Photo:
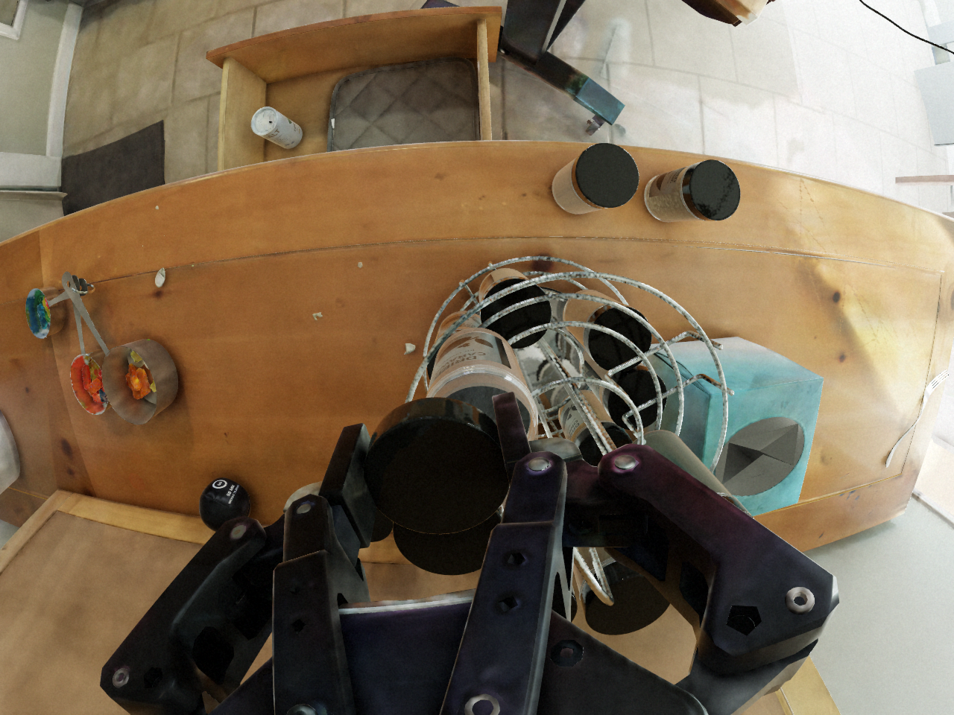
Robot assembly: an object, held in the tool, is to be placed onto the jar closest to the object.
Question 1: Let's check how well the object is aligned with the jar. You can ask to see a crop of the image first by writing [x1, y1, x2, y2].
[280, 270, 590, 580]
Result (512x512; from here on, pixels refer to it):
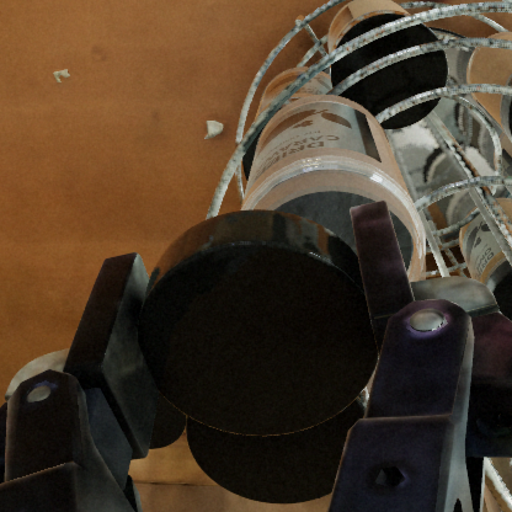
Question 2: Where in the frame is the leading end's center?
[259, 311]
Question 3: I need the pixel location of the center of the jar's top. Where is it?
[330, 276]
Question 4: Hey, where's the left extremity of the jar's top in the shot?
[234, 271]
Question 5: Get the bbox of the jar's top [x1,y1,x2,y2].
[234, 185, 426, 357]
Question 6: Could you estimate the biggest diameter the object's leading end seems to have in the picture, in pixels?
227 px
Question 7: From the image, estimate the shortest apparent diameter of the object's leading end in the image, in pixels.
187 px
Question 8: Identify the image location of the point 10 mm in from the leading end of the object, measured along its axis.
[258, 341]
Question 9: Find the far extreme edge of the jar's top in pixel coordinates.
[325, 358]
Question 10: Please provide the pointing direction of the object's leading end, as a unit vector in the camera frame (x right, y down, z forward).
[-0.06, -0.36, 0.93]
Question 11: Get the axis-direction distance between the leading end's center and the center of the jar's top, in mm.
12.6 mm
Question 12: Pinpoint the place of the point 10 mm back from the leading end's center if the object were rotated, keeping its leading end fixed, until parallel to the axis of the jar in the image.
[256, 337]
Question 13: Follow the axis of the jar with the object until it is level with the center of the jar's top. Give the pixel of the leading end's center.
[264, 282]
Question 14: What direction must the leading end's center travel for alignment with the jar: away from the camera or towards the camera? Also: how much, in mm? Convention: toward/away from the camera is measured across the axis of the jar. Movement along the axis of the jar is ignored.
Towards, 2.1 mm
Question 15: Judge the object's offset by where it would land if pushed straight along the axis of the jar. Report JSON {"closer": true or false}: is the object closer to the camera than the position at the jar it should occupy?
{"closer": false}
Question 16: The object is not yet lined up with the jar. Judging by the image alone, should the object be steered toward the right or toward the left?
Toward the right
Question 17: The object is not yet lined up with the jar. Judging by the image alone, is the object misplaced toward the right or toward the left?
Toward the left
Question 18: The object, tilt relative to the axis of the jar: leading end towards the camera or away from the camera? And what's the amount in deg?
Towards, 5 degrees
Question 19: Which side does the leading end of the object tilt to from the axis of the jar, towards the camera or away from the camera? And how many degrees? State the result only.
Towards, 5 degrees
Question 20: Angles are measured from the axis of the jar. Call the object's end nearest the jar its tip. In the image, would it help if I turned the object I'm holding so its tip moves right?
Yes
